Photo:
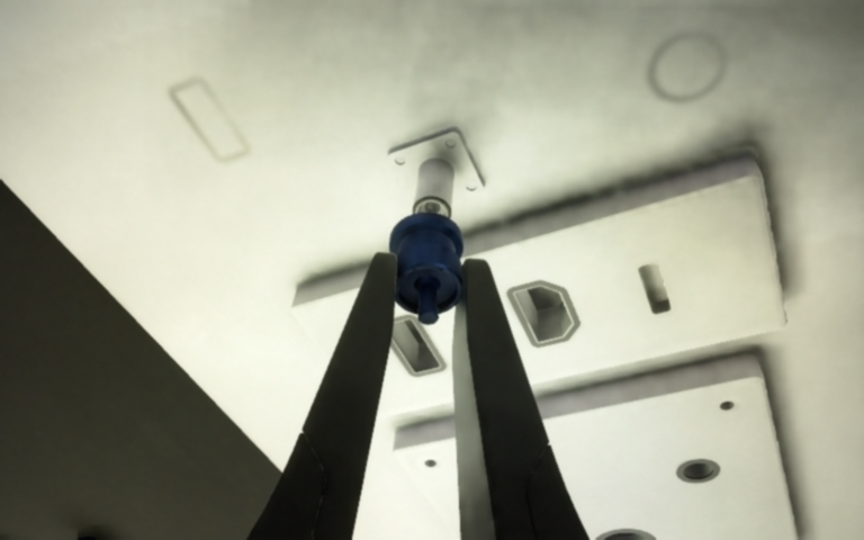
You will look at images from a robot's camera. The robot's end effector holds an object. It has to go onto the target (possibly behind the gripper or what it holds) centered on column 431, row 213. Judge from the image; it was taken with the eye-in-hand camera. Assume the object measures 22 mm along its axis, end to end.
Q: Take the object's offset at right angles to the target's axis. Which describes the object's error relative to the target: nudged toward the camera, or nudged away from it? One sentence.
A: It's nudged toward the camera.

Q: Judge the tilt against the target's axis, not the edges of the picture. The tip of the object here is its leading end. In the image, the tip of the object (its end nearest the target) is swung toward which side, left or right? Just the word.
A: left

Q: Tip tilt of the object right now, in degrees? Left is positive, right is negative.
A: +5°
